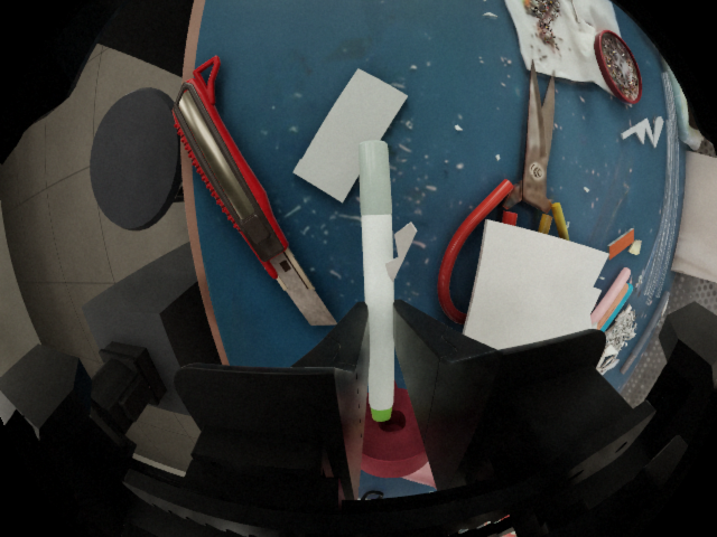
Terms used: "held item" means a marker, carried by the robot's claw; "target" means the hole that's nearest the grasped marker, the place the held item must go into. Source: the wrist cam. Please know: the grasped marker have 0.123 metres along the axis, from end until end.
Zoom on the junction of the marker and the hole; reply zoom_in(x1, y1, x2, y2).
zoom_in(300, 350, 420, 470)
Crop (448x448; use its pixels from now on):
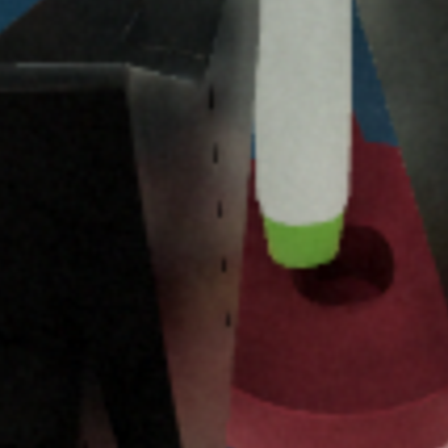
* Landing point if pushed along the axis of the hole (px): [303, 265]
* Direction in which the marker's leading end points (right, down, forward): [0.05, 0.97, 0.22]
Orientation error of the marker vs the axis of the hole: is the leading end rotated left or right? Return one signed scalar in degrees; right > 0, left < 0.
0
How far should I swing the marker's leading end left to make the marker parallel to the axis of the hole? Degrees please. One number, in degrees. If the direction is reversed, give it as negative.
0
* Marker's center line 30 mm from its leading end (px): [301, 71]
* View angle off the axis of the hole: 37 degrees
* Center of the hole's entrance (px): [342, 263]
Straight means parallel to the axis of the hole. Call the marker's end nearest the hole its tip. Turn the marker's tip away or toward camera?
away
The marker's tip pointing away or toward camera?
toward
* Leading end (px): [302, 248]
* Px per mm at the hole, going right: 7.3
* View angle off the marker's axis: 45 degrees
